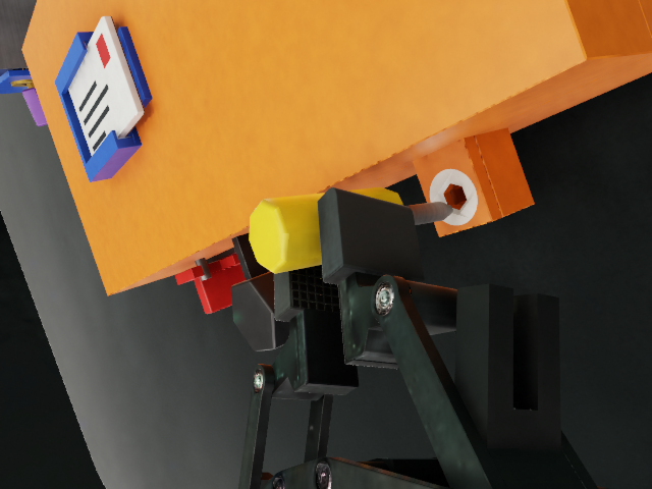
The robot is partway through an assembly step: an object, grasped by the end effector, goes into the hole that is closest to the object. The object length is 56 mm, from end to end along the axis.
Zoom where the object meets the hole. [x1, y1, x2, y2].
[400, 150, 510, 260]
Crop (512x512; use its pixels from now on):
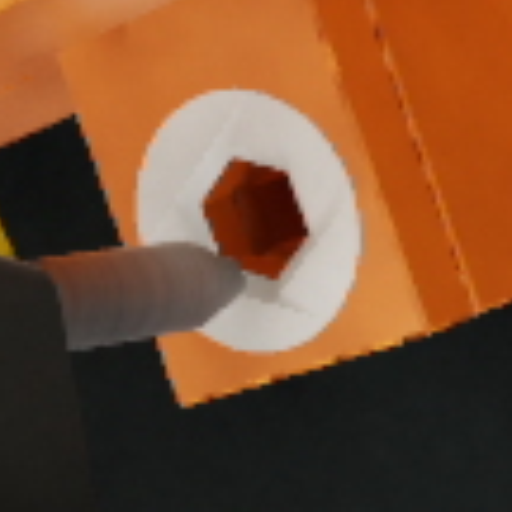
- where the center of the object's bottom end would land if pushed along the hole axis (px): (253, 270)
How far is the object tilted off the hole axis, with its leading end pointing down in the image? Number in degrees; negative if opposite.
+8
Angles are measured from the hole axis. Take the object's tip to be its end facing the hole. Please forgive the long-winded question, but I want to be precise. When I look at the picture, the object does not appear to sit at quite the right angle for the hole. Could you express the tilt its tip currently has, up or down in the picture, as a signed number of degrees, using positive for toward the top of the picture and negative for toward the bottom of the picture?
-8°
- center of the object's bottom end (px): (231, 278)
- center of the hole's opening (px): (243, 223)
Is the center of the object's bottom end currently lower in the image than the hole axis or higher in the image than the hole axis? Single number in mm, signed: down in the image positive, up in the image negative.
+3
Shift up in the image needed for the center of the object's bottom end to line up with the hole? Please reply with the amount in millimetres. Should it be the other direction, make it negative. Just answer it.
+3
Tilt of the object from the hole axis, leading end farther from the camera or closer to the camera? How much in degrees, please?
1° closer
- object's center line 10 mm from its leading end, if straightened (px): (118, 319)
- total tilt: 8°
